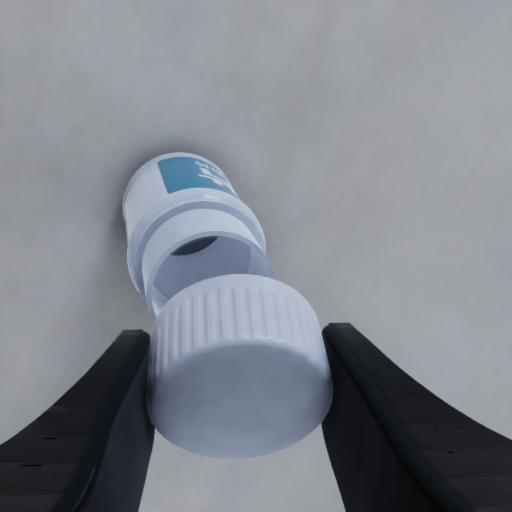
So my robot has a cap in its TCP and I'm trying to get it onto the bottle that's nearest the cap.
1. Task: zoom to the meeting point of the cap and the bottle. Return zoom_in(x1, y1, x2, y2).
zoom_in(50, 150, 340, 440)
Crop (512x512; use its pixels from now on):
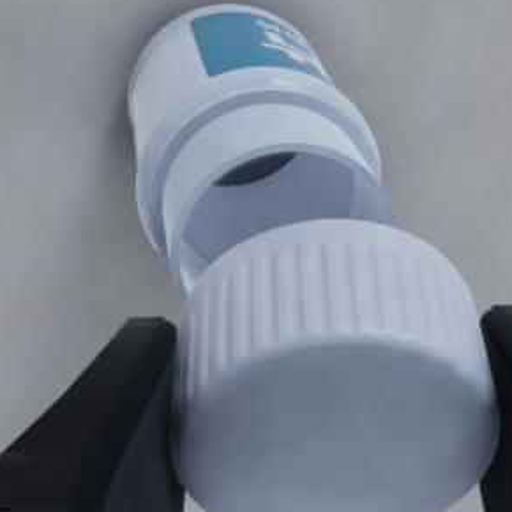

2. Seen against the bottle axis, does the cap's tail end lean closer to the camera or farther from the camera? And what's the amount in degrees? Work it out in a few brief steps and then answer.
Leading end at [327, 332]
10 mm back along its center line: [333, 395]
If it were straight, that would be at [345, 378]
The difference has a component of 13.7 px farther from the camera
At about 7.34 px/mm, that's 13.7 / 7.34 = 1.9 mm
Its tail end leans asin(1.9 / 10) = 11° that way, so its leading end points closer to the camera
Answer: 11 deg farther

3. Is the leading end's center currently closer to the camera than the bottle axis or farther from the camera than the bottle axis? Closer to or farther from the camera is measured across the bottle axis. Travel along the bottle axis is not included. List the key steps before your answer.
Leading end at [327, 332], bottle at [286, 251]
Gap along the axis ≈ 16.8 mm
Pushed straight on, it lands at [302, 269]
Its miss has a component of 23.2 px farther from the camera
Scale that way ≈ 6.55 px/mm
Offset = 23.2 / 6.55 = 3.5 mm
Answer: Farther

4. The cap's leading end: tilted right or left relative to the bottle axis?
Right

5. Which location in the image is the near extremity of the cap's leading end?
[278, 224]

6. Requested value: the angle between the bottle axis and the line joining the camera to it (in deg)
28

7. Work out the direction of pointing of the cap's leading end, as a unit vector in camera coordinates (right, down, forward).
[-0.09, -0.60, 0.80]
